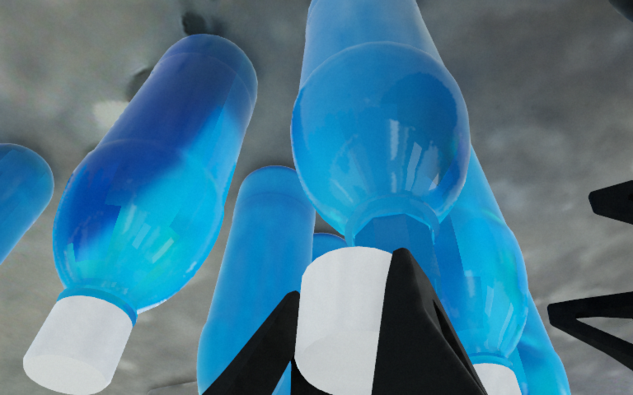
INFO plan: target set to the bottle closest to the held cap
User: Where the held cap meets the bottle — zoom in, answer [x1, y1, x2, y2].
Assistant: [220, 105, 510, 395]
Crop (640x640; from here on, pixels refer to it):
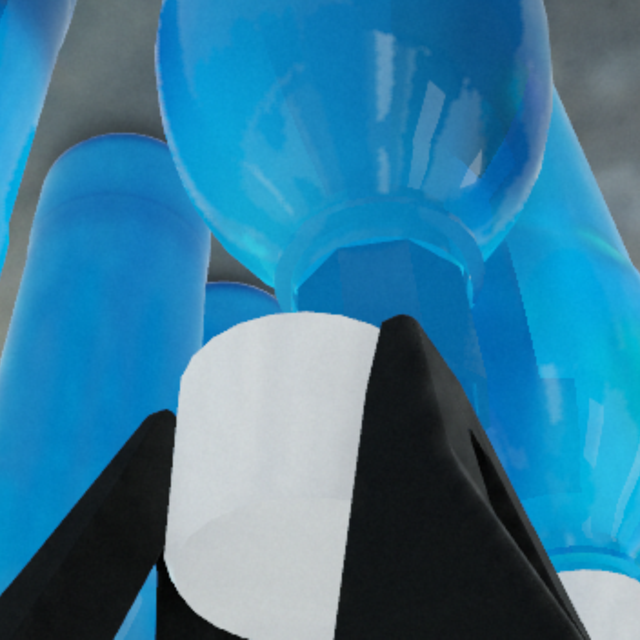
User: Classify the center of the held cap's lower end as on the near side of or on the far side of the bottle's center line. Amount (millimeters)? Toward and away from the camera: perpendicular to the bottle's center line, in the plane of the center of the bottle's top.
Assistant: 9 mm to the near side
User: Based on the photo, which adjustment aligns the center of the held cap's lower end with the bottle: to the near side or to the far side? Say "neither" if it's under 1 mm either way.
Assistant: Far side
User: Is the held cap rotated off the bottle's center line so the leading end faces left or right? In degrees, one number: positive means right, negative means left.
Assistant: 1
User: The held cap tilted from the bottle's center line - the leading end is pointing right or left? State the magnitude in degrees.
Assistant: 1 degree right
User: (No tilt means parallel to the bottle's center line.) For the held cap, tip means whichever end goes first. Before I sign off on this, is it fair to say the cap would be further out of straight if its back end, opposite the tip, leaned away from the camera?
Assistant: No
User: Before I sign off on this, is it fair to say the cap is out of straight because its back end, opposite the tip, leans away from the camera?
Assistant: No
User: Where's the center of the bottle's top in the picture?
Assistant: [397, 413]
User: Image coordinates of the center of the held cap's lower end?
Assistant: [302, 401]
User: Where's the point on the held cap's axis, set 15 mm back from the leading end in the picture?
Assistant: [306, 505]
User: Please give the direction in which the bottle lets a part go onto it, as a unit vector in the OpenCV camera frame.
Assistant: [0.03, -0.64, 0.77]
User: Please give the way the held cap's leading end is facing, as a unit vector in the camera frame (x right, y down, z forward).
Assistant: [0.04, -0.62, 0.79]
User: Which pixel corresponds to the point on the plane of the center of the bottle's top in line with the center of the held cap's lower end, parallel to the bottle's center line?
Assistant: [301, 373]
